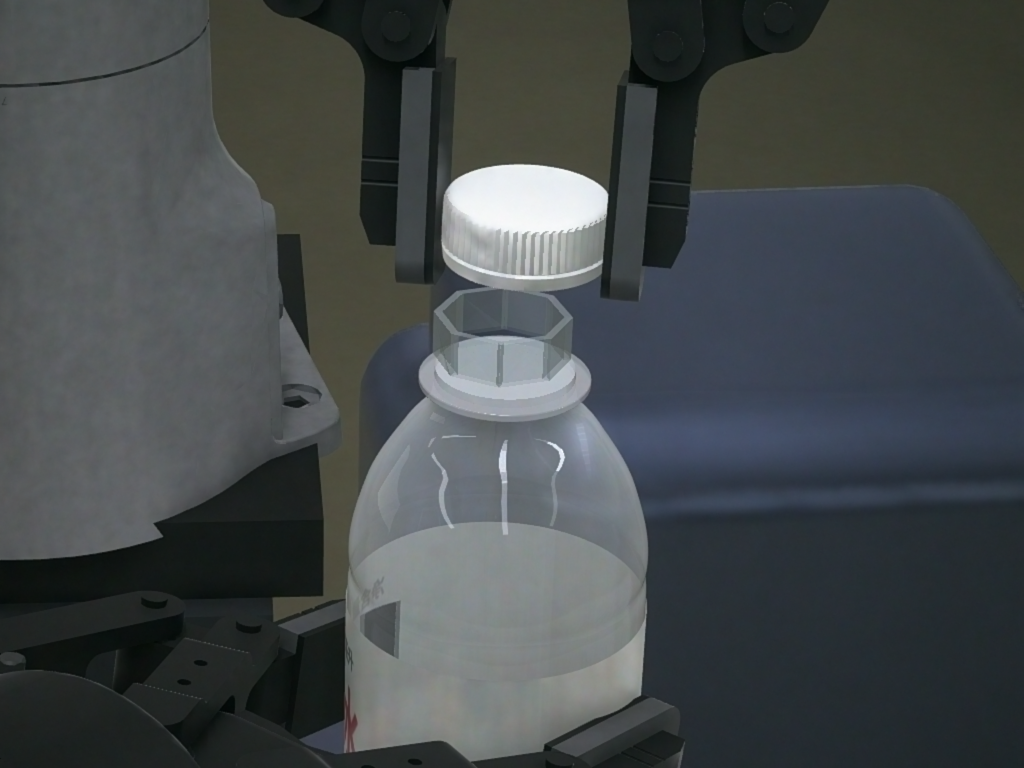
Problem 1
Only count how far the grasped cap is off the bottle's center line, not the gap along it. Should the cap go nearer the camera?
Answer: Yes
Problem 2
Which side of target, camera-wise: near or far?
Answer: Far.
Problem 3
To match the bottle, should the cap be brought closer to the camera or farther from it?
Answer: Closer
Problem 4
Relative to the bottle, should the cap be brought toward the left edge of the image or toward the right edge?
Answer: It should be brought toward the left edge.
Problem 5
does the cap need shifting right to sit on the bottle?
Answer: no
